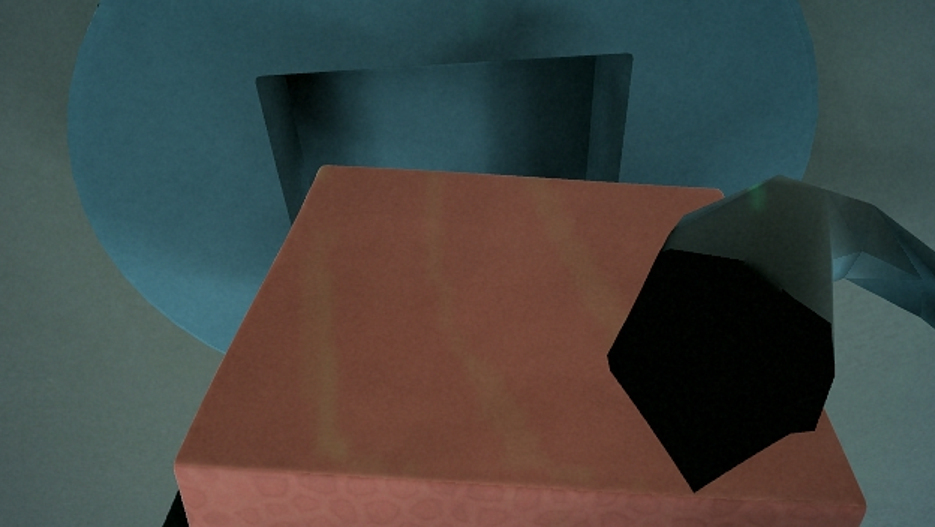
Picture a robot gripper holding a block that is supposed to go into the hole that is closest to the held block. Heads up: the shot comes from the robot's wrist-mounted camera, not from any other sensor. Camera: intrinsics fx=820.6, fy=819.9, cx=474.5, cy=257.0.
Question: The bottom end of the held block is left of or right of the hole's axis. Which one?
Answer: right
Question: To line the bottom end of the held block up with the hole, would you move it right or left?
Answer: left
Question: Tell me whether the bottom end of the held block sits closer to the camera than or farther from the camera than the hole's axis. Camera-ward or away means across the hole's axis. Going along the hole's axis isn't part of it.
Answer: farther
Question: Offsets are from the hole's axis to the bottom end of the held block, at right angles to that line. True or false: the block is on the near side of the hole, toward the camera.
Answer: False
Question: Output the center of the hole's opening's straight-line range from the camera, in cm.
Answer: 15.3 cm
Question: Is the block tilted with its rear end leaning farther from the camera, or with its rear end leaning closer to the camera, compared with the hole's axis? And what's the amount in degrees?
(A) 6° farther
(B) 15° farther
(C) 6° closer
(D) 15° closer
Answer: D
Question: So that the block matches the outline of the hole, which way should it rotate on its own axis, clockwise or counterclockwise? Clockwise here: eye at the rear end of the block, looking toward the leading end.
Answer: counterclockwise
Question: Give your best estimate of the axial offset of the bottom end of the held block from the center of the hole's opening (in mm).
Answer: 28.0 mm
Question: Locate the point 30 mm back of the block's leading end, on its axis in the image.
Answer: [508, 469]
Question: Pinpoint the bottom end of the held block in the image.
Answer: [512, 333]
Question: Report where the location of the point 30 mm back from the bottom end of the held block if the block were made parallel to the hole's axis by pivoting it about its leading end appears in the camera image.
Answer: [538, 500]
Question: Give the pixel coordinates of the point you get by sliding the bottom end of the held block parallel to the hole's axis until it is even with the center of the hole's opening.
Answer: [495, 217]
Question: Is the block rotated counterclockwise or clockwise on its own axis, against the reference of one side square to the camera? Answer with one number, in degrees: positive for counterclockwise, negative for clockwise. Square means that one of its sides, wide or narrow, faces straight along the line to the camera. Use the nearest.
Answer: -1
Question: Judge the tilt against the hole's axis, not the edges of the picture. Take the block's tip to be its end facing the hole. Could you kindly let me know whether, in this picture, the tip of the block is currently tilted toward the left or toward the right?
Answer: The tip is tilted toward the right.
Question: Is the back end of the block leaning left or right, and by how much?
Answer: Left, 7°
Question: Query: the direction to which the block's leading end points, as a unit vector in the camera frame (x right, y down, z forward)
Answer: [0.06, -0.54, 0.84]
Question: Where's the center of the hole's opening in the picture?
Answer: [455, 203]
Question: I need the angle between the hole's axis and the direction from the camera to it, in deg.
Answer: 43°
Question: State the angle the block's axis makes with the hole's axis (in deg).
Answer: 17°
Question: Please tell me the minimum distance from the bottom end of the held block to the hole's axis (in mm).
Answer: 8.7 mm
